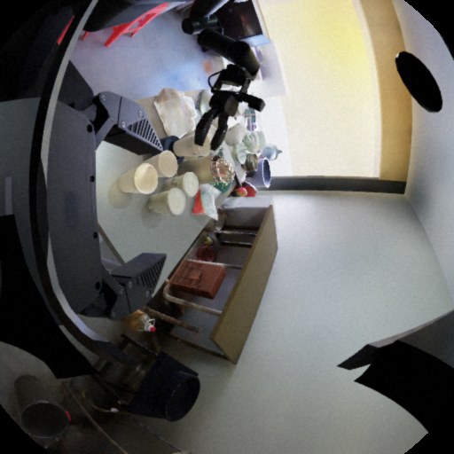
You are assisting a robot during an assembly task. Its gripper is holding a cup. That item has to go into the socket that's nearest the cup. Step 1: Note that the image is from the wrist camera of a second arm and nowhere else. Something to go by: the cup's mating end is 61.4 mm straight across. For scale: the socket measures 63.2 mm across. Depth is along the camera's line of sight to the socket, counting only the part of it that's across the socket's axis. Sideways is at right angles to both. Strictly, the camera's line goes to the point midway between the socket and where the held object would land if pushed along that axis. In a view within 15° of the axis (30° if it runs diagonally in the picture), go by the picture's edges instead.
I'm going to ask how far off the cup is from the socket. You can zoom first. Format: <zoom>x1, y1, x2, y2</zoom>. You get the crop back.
<zoom>130, 80, 230, 180</zoom>
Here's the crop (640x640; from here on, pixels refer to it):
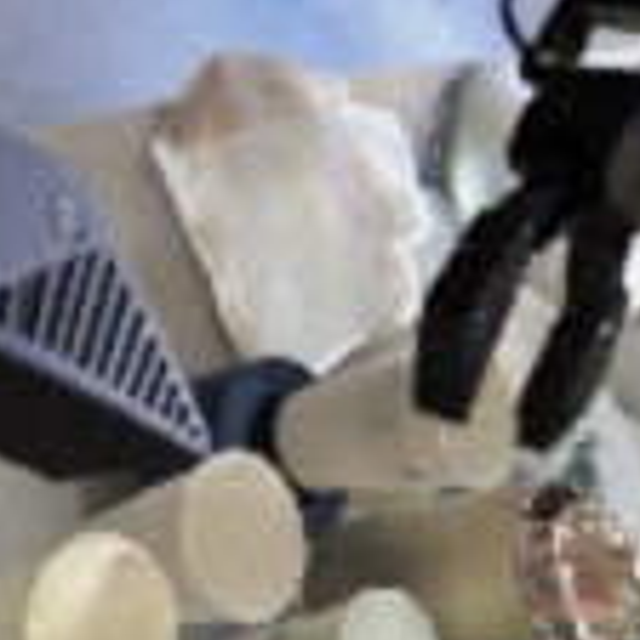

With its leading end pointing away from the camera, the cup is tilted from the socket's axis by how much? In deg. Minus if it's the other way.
-4

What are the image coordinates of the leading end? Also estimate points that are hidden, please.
(306, 440)

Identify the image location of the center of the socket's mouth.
(289, 450)

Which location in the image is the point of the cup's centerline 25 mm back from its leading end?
(346, 432)

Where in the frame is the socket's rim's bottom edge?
(302, 508)

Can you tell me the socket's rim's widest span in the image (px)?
120

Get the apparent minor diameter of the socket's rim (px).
79

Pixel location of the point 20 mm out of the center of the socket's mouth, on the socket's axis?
(319, 443)

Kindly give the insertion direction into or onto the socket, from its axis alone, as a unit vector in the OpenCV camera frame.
[-0.89, -0.04, 0.45]

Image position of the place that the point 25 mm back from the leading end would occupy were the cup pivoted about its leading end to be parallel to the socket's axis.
(344, 431)

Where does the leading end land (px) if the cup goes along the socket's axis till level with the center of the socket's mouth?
(294, 443)
